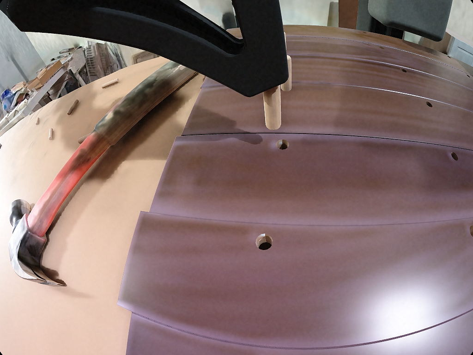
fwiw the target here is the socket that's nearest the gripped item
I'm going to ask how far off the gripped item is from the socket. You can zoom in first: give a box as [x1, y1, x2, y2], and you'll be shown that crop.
[220, 80, 320, 180]
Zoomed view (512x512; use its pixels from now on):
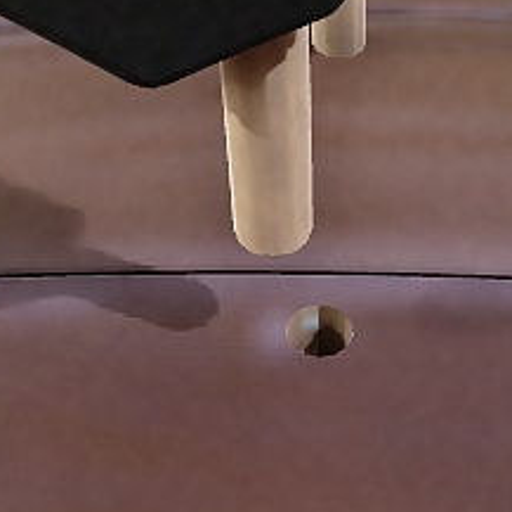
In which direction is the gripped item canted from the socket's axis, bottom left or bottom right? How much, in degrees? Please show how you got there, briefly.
Bottom at [273, 235]
10 mm back along its center line: [267, 122]
If it were straight, that would be at [266, 128]
The difference has a component of 1.3 px right
At about 15.12 px/mm, that's 1.3 / 15.12 = 0.1 mm
Its top leans asin(0.1 / 10) = 1° that way, so its bottom points left
Final answer: left, 1°
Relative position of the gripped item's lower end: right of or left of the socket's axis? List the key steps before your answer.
Bottom at [273, 235], socket at [319, 330]
Gap along the axis ≈ 10.5 mm
Pushed straight in, it lands at [278, 329]
Its miss has a component of 41.5 px left
Scale that way ≈ 12.39 px/mm
Offset = 41.5 / 12.39 = 3.3 mm
Final answer: left
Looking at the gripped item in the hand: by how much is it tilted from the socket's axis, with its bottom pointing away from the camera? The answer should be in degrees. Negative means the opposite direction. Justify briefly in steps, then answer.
If it were straight, the gripped item would be seen about 46° from end-on
It's seen about 50° from end-on
Its top leans 50 - 46 = 4° away from the camera, so its bottom points toward the camera
Final answer: -4
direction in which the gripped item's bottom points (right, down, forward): [0.16, 0.57, 0.80]
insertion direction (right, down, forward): [0.18, 0.52, 0.84]
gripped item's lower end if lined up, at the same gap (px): [319, 236]
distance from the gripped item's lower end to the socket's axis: 3.4 mm
